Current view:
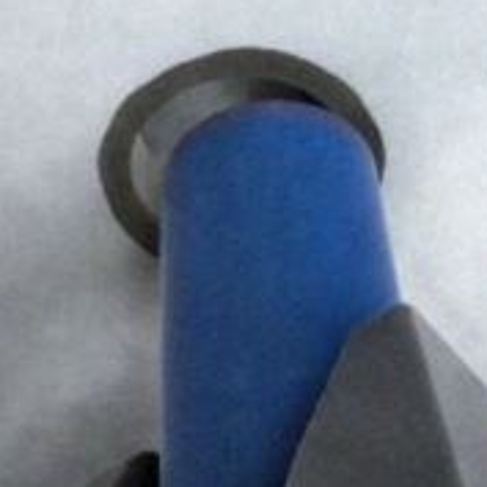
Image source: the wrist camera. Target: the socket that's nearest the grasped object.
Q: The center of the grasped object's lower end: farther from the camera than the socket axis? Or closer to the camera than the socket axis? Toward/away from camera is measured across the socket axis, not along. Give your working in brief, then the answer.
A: Leading end at x=269, y=180, socket at x=242, y=169
Gap along the axis ≈ 2.6 mm
Pushed straight in, it lands at x=267, y=159
Its miss has a component of 8.1 px closer to the camera
Scale that way ≈ 10.35 px/mm
Offset = 8.1 / 10.35 = 0.8 mm
Answer: closer
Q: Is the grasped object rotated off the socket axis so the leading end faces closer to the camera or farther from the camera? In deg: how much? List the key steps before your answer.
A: If it were straight, the grasped object would be seen about 38° from end-on
It's seen about 41° from end-on
Its tail end leans 41 - 38 = 3° farther from the camera, so its leading end points closer to the camera
Answer: 3° closer
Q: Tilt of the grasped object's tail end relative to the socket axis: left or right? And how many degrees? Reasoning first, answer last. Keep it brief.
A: Leading end at x=269, y=180
20 mm back along its center line: x=289, y=391
If it were straight, that would be at x=283, y=381
The difference has a component of 5.7 px right
At about 16.04 px/mm, that's 5.7 / 16.04 = 0.4 mm
Its tail end leans asin(0.4 / 20) = 1° that way, so its leading end points left
Answer: 1° right
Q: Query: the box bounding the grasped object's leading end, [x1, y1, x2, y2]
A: [161, 95, 375, 258]
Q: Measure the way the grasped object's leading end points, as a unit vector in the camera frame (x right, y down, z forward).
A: [-0.11, -0.57, 0.81]
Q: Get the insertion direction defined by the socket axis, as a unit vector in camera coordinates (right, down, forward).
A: [-0.10, -0.53, 0.84]
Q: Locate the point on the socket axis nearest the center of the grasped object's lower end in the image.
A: x=243, y=190
